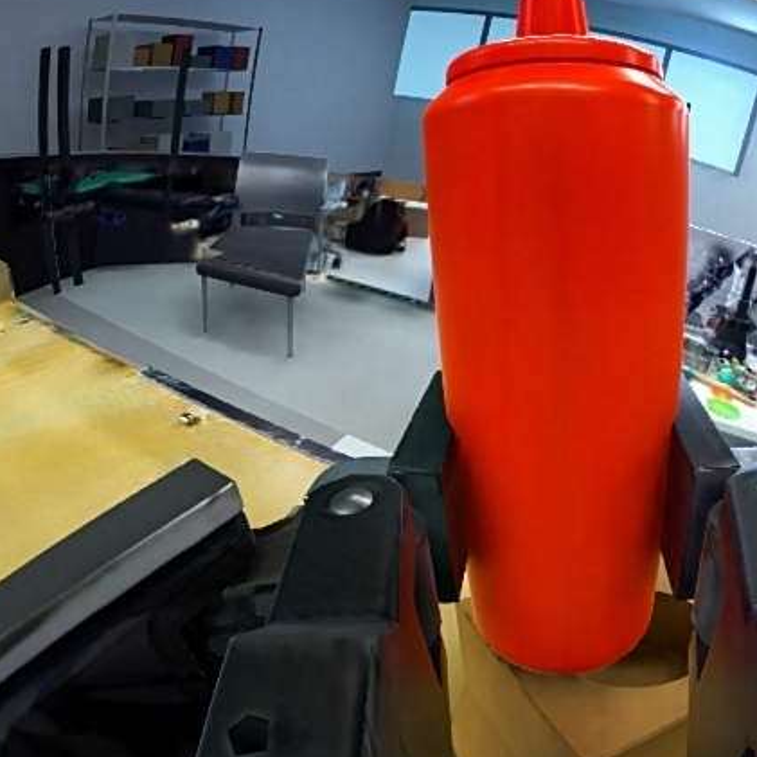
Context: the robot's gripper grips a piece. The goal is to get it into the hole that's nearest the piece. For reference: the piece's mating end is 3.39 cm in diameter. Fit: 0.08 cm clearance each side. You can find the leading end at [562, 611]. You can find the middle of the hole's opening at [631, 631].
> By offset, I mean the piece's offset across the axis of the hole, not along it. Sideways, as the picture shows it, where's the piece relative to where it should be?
Too far left

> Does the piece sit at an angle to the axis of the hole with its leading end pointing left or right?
left

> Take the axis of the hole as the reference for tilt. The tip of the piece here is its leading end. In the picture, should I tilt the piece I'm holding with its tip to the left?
No

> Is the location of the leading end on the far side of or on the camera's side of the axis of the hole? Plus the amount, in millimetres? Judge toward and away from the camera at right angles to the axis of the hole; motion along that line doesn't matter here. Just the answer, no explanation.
5 mm to the camera's side

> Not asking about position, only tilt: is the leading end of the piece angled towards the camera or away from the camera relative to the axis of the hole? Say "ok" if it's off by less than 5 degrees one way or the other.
away

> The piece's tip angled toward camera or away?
away
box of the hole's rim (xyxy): [545, 588, 717, 687]
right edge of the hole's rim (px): [715, 629]
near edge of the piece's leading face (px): [554, 679]
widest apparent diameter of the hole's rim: 172 px
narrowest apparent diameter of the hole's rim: 99 px
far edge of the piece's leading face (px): [568, 557]
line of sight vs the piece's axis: 44 degrees
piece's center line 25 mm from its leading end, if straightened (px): [560, 490]
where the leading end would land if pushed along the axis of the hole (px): [562, 645]
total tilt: 12 degrees
